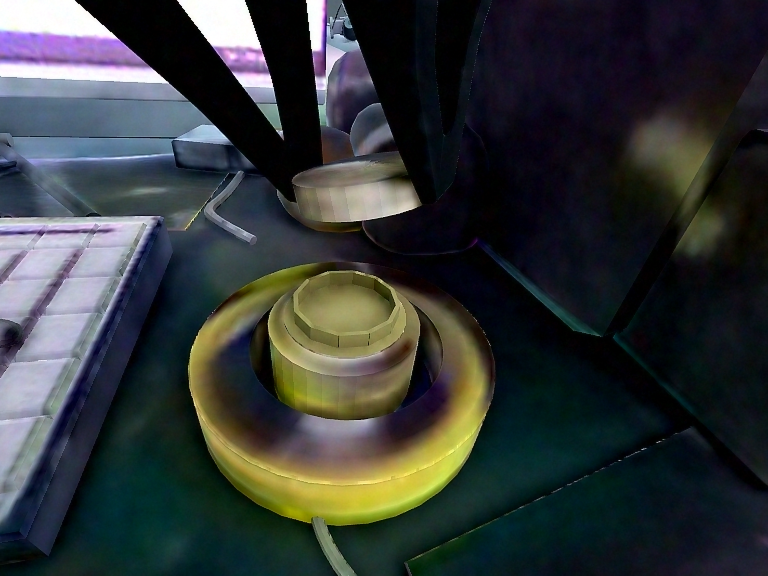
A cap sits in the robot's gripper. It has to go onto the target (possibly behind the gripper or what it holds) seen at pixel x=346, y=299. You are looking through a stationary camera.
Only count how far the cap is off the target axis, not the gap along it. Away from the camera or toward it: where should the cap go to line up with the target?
Toward it
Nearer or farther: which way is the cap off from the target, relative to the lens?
Farther
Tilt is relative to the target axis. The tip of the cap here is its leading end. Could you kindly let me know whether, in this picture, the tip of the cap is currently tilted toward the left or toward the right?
The tip is tilted toward the right.
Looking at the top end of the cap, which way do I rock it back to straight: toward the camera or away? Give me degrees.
Toward the camera, 8°
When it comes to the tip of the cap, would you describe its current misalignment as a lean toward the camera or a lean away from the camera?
Toward
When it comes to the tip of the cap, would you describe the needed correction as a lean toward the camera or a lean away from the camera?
Away
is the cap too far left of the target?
no
